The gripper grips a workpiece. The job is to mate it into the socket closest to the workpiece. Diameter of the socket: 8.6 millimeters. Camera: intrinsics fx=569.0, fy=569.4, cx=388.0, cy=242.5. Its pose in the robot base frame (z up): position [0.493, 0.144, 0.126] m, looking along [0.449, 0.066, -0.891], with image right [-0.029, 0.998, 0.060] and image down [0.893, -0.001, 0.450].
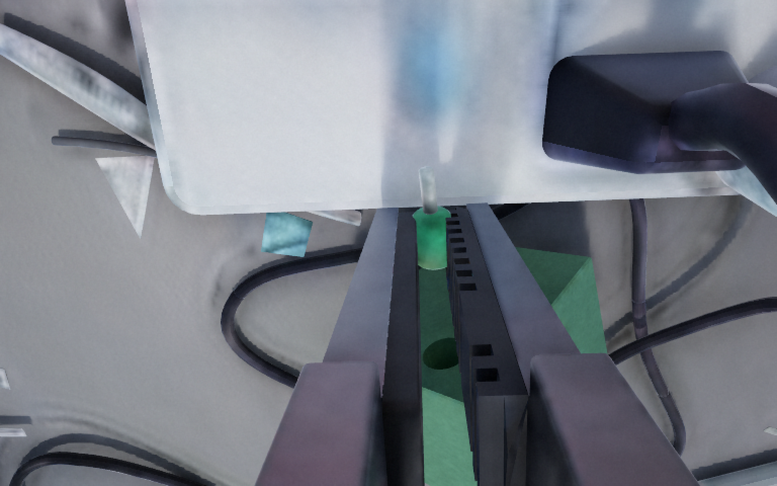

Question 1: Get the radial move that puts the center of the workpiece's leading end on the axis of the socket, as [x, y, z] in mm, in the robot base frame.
[1.1, -3.2, -0.2]
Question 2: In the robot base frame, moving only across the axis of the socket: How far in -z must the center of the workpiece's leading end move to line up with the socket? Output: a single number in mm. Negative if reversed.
0.2
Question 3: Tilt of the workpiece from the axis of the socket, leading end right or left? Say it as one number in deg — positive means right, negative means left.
-10
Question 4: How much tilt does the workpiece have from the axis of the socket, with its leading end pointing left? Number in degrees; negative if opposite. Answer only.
10
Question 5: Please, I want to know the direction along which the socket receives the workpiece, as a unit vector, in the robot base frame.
[0.95, 0.32, 0.00]
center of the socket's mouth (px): [445, 353]
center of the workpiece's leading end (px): [435, 261]
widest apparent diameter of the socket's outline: 46 px
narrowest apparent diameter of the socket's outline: 30 px
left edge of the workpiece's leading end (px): [415, 264]
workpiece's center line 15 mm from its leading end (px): [427, 178]
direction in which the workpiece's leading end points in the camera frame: [0.13, 0.88, 0.45]
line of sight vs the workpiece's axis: 61 degrees
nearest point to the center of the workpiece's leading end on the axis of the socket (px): [416, 266]
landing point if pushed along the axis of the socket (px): [463, 348]
